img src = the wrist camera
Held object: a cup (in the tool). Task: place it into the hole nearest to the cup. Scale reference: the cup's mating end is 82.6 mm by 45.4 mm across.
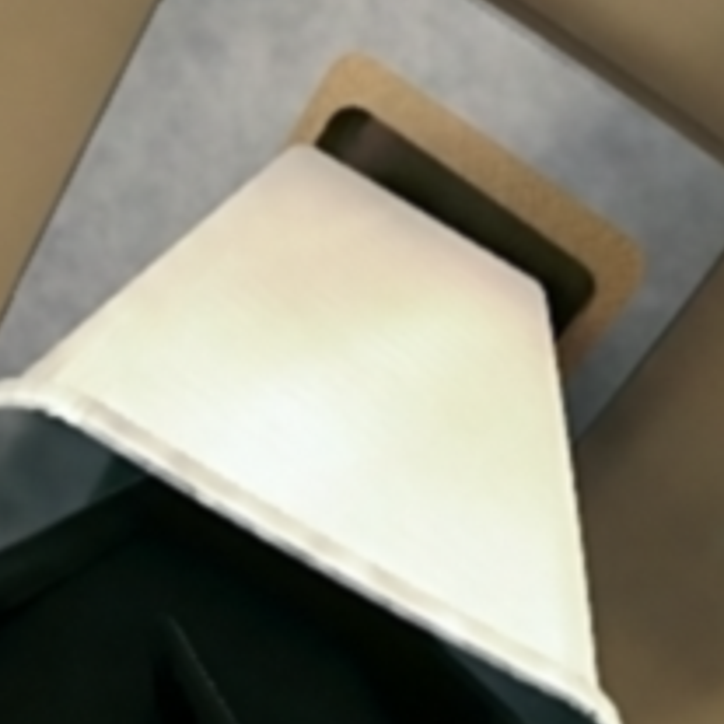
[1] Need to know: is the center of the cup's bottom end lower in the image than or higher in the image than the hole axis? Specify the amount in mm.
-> lower, 1.7 mm

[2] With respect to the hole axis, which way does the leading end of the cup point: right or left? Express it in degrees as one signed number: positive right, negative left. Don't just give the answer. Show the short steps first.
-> Leading end at [292, 420]
30 mm back along its center line: [247, 520]
If it were straight, that would be at [207, 497]
The difference has a component of 38.2 px right
At about 6.83 px/mm, that's 38.2 / 6.83 = 5.6 mm
Its tail end leans asin(5.6 / 30) = 11° that way, so its leading end points left
=> -11

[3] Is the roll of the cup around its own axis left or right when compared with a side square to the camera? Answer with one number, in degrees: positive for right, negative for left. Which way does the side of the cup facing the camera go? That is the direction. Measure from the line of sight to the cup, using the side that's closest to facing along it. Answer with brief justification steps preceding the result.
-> Across its leading end, its midline runs from [173, 348] to [410, 488]
Square to the camera, that would run from [166, 364] to [419, 474]
So it's rolled about 8° right
=> 8

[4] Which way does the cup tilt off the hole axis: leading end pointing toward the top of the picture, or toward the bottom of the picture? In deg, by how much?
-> up, 5°

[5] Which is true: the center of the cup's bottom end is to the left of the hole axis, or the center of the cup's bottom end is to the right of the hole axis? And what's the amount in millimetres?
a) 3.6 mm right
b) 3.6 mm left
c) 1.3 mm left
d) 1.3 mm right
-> b

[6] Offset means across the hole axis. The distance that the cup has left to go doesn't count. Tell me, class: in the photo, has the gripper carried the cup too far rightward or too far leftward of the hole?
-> It has carried it too far leftward.

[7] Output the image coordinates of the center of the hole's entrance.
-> [330, 397]

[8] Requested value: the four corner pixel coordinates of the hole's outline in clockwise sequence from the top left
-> [343, 94], [607, 281], [316, 645], [111, 481]

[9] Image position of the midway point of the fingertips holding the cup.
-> [147, 631]

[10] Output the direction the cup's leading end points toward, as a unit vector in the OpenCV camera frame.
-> [0.22, -0.29, 0.93]

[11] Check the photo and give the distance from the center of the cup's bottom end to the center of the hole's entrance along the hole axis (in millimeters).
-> 7.6 mm

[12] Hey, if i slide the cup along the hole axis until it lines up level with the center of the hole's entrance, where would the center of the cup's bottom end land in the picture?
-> [310, 403]
